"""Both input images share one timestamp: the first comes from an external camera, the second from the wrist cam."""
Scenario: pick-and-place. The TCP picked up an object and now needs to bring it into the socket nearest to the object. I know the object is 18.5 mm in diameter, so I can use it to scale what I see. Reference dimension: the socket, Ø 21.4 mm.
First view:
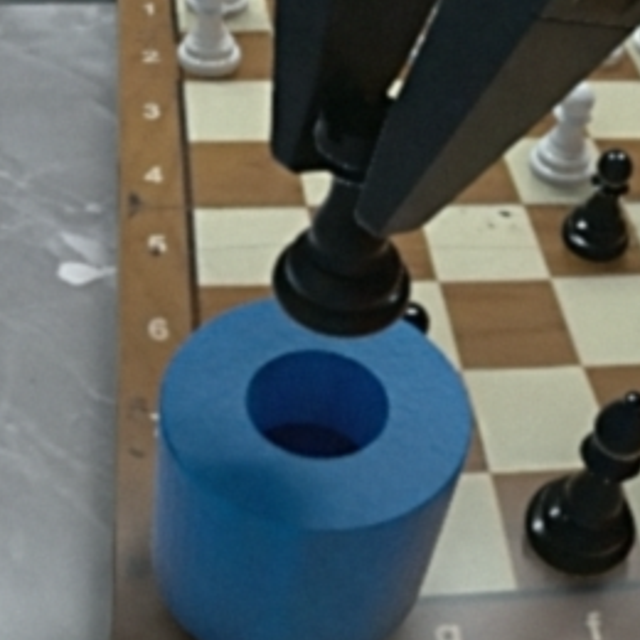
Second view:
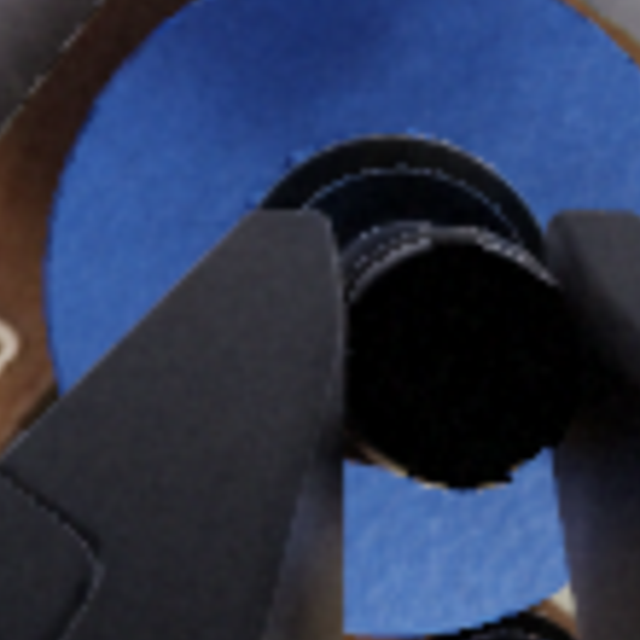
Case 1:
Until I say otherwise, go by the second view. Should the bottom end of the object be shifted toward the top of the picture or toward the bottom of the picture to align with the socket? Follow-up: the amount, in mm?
1.9 mm down

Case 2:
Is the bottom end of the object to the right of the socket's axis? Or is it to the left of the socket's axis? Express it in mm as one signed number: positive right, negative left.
-2.3

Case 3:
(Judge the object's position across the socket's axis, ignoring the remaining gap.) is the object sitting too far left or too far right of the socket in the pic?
too far left

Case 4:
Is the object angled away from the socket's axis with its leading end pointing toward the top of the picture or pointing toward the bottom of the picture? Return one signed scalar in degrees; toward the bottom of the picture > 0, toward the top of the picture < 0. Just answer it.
-0.1
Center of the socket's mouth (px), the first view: (317, 402)
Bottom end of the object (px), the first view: (340, 292)
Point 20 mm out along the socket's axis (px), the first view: (334, 303)
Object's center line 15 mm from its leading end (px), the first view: (354, 202)
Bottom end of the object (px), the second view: (390, 296)
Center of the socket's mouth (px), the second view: (382, 286)
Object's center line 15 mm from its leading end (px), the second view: (423, 329)
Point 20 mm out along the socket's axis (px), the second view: (420, 321)
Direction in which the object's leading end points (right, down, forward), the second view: [0.04, 0.11, 0.99]
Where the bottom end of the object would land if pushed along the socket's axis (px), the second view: (348, 257)
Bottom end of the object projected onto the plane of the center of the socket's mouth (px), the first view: (318, 417)
